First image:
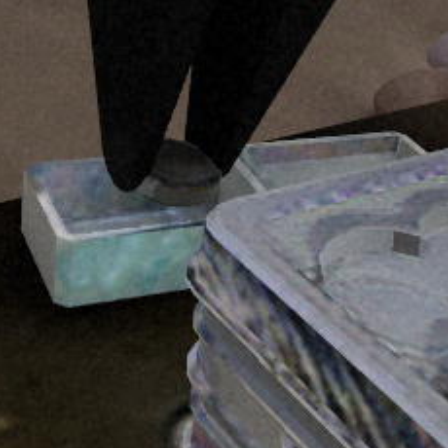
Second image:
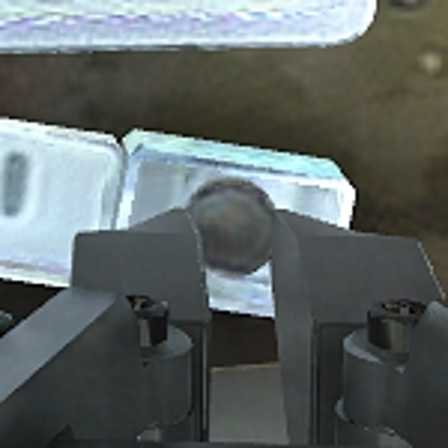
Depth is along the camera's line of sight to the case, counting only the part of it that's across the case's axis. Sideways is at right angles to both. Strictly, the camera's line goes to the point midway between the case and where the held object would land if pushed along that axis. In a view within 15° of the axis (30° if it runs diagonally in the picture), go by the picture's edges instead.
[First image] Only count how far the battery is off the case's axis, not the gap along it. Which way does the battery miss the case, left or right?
right

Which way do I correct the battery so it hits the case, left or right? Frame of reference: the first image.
left

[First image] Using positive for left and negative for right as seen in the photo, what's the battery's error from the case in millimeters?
-2 mm

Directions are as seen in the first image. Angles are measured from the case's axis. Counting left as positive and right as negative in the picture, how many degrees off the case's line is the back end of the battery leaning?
-8.3°

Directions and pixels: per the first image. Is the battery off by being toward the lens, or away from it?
Toward the lens, 2 mm.
